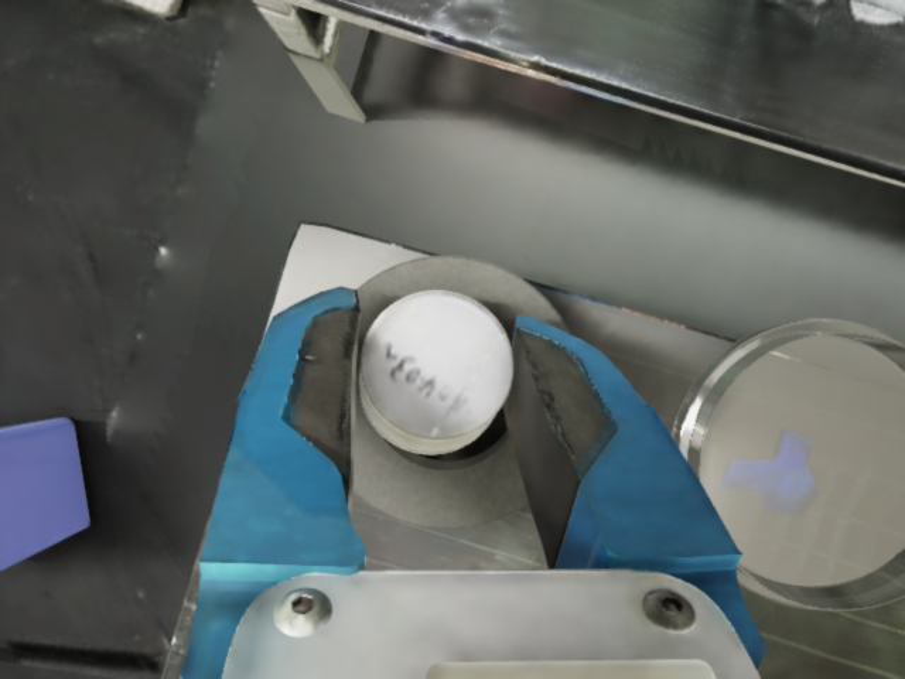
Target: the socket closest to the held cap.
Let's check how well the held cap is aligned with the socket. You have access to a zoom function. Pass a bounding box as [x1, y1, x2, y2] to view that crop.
[260, 210, 550, 500]
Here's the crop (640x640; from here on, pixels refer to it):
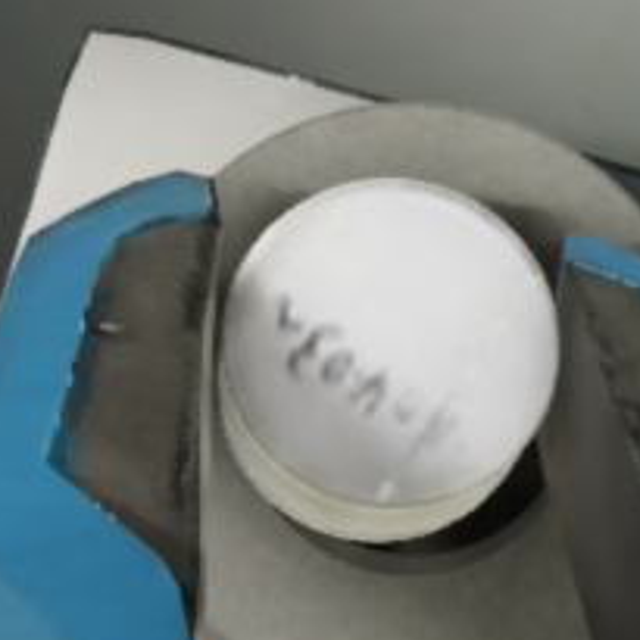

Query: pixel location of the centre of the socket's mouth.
(409,405)

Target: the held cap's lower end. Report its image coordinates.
(377,381)

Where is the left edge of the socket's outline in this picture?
(239,404)

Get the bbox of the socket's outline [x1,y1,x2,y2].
[240, 235, 579, 575]

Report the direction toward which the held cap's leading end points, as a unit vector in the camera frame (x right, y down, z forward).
[-0.10, 0.28, 0.96]

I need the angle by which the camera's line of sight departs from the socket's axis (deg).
6°

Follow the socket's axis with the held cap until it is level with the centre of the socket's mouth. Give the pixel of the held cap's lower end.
(382,376)

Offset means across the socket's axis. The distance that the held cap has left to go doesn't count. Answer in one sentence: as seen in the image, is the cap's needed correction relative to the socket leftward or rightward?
Its needed correction is rightward.

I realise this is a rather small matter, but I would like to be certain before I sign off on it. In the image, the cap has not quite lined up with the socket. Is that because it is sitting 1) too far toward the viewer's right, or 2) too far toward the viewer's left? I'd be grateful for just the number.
2

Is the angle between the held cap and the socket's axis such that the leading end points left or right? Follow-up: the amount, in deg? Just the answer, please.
left, 8°

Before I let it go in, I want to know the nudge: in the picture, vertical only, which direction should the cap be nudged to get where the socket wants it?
Down

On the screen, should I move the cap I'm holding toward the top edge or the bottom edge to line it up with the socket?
bottom

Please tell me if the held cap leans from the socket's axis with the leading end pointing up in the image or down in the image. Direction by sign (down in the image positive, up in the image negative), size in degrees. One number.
17

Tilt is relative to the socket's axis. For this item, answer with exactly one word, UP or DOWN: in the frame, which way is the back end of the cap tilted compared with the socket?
UP

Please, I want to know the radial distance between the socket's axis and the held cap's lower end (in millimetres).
5 mm
